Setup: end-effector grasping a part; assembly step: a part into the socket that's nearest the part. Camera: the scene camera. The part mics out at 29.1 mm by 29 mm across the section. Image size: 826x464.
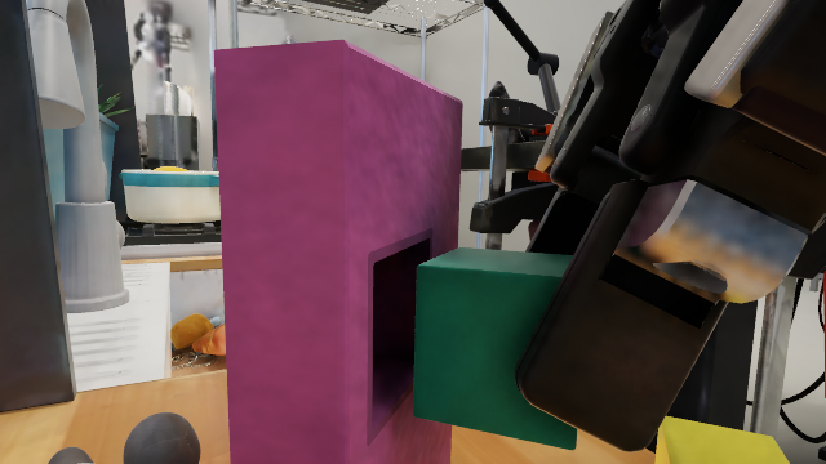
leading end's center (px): (437, 322)
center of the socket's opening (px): (404, 322)
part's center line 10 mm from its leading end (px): (484, 328)
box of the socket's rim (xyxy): [372, 237, 430, 431]
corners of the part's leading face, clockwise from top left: (415, 264), (458, 246), (454, 364), (411, 418)
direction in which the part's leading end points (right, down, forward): [-0.93, -0.06, 0.35]
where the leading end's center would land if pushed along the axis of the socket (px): (416, 319)
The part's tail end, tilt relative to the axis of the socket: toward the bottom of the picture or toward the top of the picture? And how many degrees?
0 deg
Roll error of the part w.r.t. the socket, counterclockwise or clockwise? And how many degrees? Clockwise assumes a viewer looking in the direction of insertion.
3 deg clockwise
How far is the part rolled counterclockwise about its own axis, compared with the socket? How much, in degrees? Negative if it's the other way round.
-3
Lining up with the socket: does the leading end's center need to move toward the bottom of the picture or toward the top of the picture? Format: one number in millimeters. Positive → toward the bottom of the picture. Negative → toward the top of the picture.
+1
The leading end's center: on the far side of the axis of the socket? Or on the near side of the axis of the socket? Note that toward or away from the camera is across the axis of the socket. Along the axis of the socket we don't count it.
far side
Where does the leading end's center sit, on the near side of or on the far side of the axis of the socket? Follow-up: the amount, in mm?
7 mm to the far side
